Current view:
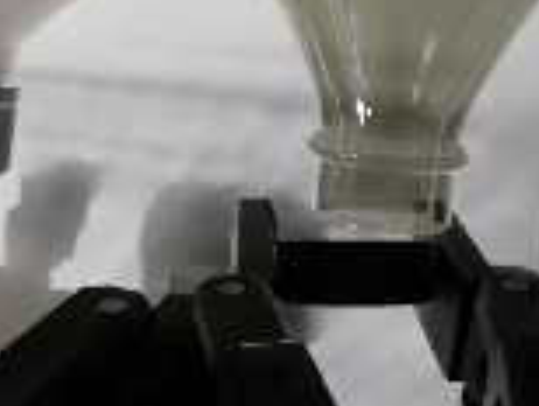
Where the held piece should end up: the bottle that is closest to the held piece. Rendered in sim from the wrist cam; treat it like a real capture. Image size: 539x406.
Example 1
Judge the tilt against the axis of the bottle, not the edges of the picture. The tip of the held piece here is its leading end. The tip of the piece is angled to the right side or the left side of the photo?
It is angled to the left side.
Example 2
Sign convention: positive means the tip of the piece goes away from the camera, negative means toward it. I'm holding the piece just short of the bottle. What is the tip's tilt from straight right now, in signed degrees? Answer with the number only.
13
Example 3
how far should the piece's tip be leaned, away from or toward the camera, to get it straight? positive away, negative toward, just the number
-13°
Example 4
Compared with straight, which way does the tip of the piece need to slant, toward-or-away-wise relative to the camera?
Toward the camera
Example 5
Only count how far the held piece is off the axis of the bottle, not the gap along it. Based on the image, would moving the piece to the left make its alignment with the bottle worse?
Yes
